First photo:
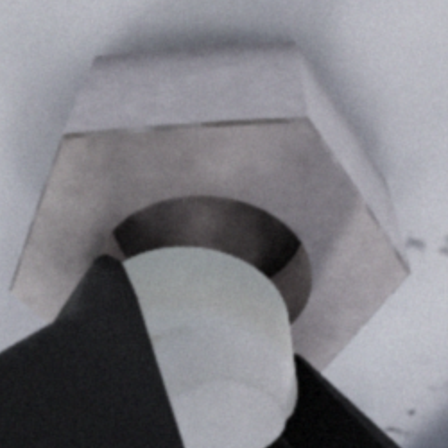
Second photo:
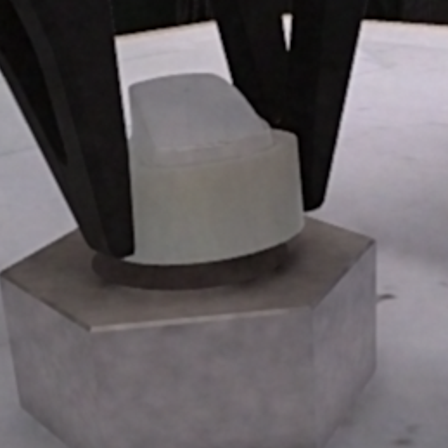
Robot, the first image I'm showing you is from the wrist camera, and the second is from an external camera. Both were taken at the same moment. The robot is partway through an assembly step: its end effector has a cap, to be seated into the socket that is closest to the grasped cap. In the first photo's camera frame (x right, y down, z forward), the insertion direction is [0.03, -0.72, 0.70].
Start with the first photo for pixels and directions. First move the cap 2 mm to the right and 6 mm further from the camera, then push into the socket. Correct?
No. That move goes the wrong way. Tilt the cap's back end 5 degrees further from the camera, pivoting on its leading end. Shift the cap 2 mm to the right and 6 mm nearer to the camera. Then slide it straight in.
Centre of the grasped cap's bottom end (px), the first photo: (186, 330)
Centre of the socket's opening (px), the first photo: (204, 283)
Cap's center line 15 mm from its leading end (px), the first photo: (181, 402)
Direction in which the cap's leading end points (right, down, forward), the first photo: [0.01, -0.65, 0.76]
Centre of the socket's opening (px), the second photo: (190, 253)
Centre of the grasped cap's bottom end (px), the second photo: (207, 234)
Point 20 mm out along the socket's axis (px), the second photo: (180, 136)
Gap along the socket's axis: 5 mm
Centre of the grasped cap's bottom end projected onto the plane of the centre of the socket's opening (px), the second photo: (210, 262)
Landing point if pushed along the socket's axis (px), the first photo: (188, 307)
